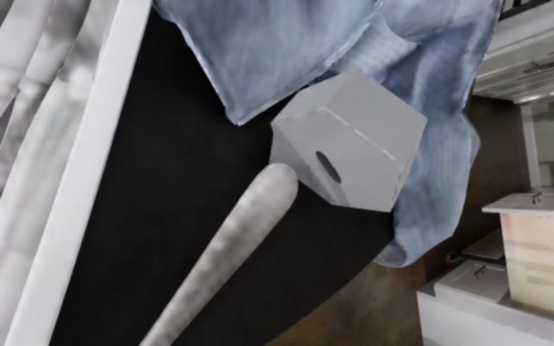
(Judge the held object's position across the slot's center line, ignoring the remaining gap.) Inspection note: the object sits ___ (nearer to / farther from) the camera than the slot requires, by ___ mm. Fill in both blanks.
Nearer to, 7.1 mm
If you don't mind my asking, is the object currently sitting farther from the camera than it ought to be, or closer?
closer
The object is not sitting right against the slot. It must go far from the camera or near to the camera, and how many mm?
Far from the camera, by 7.1 mm.
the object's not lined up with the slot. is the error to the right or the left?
to the left
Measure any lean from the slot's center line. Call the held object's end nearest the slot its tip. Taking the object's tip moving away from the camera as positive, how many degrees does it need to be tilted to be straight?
7°
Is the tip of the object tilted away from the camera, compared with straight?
No
